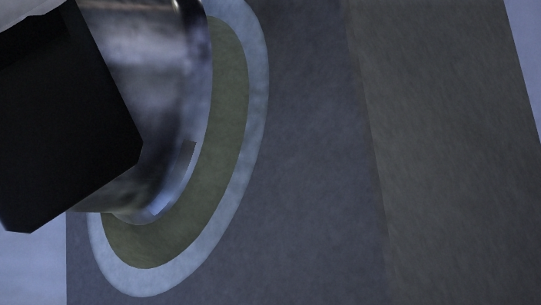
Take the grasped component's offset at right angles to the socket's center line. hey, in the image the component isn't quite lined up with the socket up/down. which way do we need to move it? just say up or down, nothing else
down
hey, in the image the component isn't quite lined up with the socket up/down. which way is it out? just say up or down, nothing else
up
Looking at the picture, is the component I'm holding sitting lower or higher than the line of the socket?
higher
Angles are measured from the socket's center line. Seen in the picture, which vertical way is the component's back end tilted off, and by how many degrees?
Down, 11°
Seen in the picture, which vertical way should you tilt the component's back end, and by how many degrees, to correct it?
Up, 11°
